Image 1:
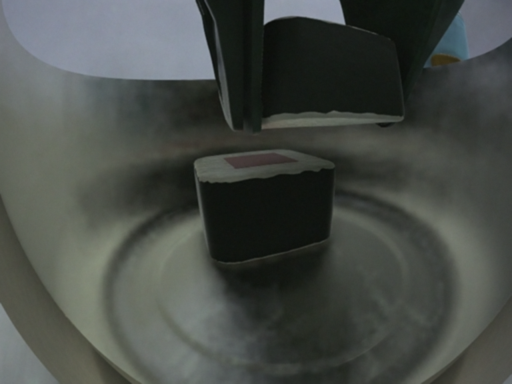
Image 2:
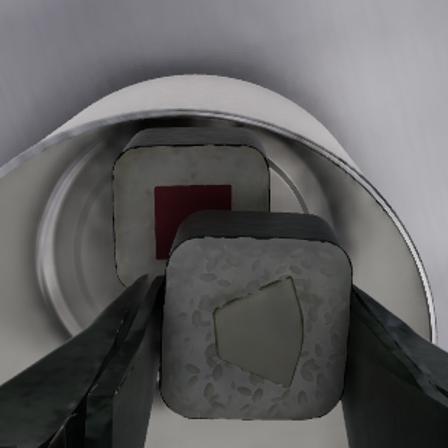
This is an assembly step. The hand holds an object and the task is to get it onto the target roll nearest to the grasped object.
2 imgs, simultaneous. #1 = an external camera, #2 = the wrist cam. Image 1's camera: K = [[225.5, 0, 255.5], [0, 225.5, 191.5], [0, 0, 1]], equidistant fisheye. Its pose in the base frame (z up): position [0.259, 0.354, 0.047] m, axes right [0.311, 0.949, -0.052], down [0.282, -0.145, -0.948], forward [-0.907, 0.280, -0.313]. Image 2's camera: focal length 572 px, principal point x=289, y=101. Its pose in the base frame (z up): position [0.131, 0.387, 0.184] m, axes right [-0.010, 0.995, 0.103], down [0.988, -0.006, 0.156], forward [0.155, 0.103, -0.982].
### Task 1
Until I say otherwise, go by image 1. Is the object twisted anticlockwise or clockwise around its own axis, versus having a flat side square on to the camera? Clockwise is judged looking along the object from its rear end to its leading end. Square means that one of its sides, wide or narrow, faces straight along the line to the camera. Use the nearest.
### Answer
Anticlockwise

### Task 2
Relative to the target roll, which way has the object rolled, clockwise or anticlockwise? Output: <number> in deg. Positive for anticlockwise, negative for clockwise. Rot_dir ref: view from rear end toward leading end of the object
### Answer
-4

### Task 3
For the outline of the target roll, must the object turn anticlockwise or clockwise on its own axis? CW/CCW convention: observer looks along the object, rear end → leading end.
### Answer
Anticlockwise

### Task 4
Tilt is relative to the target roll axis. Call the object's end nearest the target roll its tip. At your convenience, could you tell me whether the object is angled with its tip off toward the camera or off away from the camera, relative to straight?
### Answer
Toward

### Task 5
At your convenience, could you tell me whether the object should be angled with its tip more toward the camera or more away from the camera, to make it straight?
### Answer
Away

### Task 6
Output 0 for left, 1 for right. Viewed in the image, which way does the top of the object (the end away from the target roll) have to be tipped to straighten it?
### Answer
1

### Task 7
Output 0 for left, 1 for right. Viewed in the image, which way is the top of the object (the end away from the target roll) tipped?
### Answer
0

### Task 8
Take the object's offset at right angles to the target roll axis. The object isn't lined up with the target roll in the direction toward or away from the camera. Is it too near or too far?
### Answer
Too near

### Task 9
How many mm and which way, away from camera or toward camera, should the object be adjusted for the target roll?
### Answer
5.7 mm away from the camera.

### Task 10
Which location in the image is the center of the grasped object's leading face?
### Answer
x=320, y=123

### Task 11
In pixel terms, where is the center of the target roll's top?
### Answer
x=256, y=159

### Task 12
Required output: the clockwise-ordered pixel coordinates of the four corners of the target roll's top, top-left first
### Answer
x=191, y=157, x=285, y=147, x=346, y=164, x=198, y=182

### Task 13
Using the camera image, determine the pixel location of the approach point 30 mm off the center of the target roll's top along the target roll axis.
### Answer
x=251, y=70

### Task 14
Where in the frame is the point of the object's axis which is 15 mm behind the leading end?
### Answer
x=315, y=75

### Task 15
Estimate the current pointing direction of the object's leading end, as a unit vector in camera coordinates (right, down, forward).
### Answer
[0.09, 0.97, 0.23]

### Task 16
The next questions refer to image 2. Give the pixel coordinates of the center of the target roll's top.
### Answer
x=192, y=221

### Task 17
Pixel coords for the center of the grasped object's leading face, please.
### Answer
x=253, y=288

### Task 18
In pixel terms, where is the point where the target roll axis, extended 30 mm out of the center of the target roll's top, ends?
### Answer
x=183, y=271

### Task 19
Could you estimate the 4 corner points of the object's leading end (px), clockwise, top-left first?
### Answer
x=177, y=206, x=338, y=213, x=326, y=367, x=168, y=364

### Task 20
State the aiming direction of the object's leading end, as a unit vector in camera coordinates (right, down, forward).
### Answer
[-0.09, -0.06, 0.99]

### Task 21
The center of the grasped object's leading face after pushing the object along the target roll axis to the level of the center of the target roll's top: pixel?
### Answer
x=251, y=268

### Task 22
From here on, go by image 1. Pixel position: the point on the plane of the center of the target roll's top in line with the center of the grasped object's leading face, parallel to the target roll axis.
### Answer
x=320, y=161
